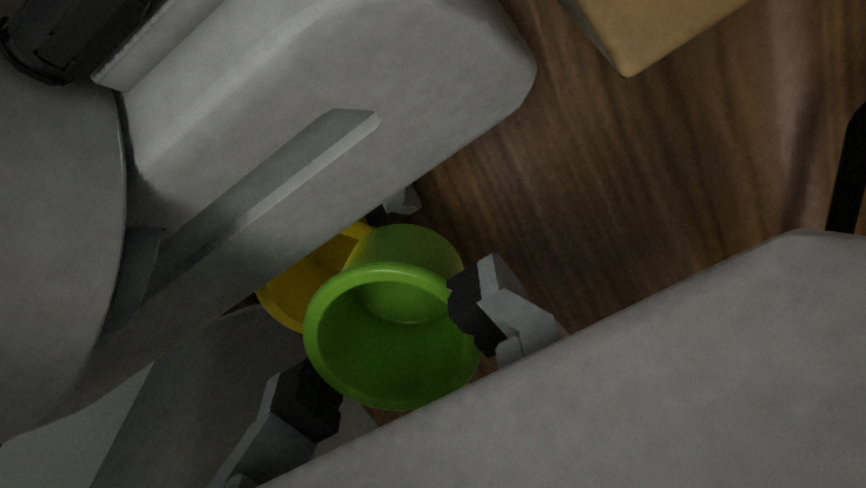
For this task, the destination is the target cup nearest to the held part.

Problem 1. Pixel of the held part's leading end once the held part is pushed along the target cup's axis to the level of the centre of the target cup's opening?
(406, 267)
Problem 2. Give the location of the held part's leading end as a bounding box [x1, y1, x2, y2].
[347, 222, 464, 323]
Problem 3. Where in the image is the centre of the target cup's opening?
(330, 285)
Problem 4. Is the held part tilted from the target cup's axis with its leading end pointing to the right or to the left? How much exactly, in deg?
right, 5°
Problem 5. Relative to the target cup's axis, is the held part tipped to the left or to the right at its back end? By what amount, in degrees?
left, 5°
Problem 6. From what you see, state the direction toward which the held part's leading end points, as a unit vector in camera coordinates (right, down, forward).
[0.07, -0.47, 0.88]
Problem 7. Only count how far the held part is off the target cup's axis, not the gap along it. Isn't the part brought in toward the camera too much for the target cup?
Yes
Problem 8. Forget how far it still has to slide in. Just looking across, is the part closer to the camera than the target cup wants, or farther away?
closer
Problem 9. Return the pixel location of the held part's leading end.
(405, 275)
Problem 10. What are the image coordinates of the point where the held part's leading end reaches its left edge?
(347, 264)
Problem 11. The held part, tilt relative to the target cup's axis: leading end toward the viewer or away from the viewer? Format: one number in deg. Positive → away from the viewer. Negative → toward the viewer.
+6
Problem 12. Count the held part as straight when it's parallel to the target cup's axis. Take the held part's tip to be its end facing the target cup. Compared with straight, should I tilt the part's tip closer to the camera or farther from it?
Closer to the camera.
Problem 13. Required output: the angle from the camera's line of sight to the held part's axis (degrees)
32°
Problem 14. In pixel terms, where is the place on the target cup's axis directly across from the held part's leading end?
(328, 293)
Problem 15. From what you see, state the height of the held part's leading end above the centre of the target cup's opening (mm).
4 mm
